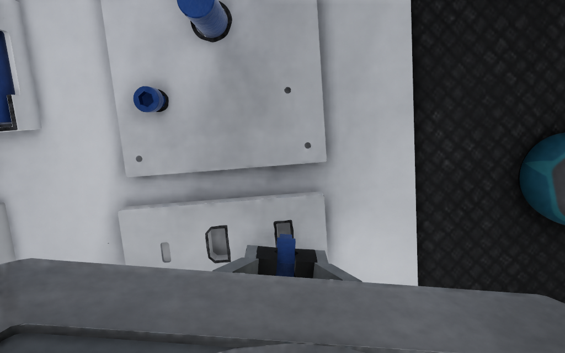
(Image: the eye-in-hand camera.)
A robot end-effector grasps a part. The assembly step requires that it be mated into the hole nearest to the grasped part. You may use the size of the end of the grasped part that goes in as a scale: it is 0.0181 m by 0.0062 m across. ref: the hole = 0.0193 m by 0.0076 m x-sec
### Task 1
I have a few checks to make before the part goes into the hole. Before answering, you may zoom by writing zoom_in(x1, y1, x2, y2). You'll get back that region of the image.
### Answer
zoom_in(240, 190, 340, 290)
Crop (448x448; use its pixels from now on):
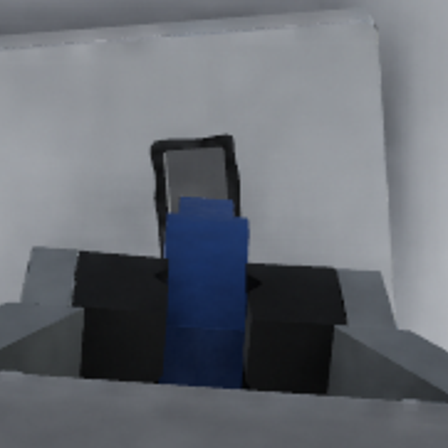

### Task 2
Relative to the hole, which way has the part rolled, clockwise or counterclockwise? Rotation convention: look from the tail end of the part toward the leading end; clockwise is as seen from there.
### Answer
clockwise

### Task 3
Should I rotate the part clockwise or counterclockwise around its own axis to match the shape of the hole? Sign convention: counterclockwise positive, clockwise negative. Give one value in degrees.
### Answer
8

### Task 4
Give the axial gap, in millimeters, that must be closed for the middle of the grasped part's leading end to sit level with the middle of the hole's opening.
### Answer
12.1 mm

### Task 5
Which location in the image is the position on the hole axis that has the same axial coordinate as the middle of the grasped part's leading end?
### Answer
(200, 257)

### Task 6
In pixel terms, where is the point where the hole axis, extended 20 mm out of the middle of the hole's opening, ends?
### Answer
(200, 281)

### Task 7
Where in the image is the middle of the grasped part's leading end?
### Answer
(200, 270)

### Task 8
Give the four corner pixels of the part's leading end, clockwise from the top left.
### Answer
(179, 196), (233, 199), (221, 344), (169, 340)

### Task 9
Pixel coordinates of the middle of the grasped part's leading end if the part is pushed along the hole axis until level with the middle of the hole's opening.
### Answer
(200, 236)

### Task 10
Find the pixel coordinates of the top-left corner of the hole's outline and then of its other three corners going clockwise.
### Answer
(162, 151), (224, 146), (235, 296), (174, 300)

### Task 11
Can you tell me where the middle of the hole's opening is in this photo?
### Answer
(199, 224)

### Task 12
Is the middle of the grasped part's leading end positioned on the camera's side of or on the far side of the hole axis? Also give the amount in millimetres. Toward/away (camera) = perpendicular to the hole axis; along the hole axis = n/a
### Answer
far side, 1.6 mm

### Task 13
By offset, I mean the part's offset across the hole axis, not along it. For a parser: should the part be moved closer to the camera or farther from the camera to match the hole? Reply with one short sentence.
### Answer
It should be moved closer to the camera.

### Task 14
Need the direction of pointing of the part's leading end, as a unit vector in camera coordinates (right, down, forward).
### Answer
[0.01, -0.22, 0.98]

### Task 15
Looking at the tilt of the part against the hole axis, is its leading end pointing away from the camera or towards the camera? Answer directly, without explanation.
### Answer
towards

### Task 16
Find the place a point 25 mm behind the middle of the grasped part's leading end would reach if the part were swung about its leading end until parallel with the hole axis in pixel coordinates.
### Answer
(202, 355)
